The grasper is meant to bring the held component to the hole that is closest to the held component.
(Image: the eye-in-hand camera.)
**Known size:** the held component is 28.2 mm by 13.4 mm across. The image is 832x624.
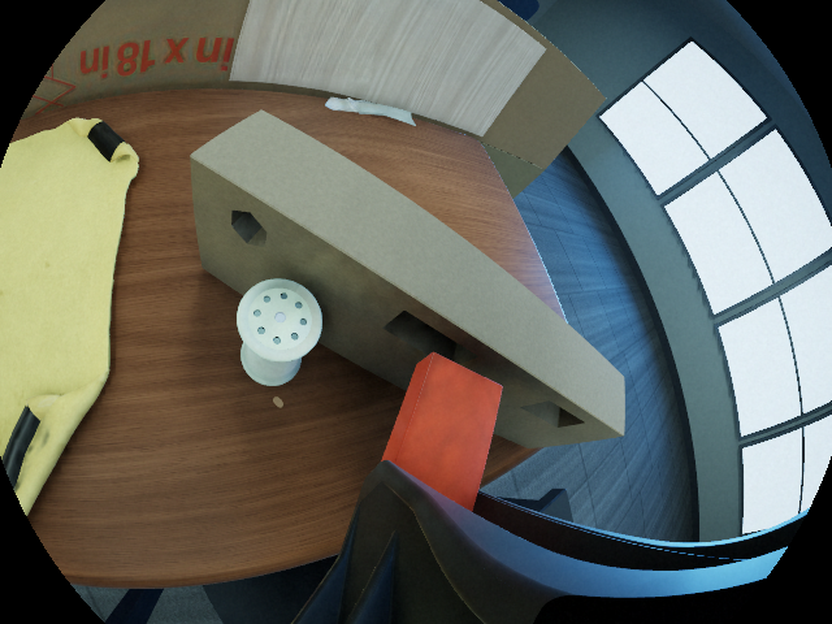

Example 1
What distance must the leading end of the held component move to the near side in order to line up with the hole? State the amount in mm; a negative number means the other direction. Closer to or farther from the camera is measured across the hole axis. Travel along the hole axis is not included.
-1.3
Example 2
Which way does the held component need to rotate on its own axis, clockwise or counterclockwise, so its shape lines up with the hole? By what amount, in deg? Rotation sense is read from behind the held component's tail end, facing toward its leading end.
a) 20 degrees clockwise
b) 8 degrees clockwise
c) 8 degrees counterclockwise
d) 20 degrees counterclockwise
b
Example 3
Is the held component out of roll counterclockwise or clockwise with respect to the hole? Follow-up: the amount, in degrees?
8 degrees counterclockwise
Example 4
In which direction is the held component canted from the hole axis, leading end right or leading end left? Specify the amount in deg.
0 degrees
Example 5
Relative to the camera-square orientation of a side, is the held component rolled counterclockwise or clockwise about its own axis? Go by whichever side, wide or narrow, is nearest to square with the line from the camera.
clockwise
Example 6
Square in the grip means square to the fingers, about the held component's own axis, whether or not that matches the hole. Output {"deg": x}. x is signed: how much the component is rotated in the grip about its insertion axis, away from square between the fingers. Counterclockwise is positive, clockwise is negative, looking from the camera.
{"deg": 5}
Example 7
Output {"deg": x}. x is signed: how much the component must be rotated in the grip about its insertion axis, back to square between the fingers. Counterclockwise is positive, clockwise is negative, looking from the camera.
{"deg": -5}
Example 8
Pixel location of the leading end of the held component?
[459, 374]
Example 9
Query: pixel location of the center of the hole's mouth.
[430, 342]
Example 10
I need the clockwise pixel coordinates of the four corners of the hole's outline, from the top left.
[382, 328], [404, 309], [479, 356], [450, 368]
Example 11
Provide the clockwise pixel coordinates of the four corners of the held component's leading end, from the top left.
[416, 363], [433, 350], [503, 385], [481, 394]
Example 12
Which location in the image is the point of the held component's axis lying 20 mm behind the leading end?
[444, 429]
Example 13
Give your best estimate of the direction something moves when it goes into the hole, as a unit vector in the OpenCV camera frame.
[0.30, -0.77, 0.56]
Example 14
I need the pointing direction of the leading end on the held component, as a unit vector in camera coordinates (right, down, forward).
[0.31, -0.77, 0.56]
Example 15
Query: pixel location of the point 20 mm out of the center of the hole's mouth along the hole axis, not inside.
[413, 391]
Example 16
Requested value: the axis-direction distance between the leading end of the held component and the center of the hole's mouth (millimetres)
9.7
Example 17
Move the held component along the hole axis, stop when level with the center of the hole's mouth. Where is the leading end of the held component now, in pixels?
[466, 351]
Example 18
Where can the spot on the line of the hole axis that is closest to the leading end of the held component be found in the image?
[422, 365]
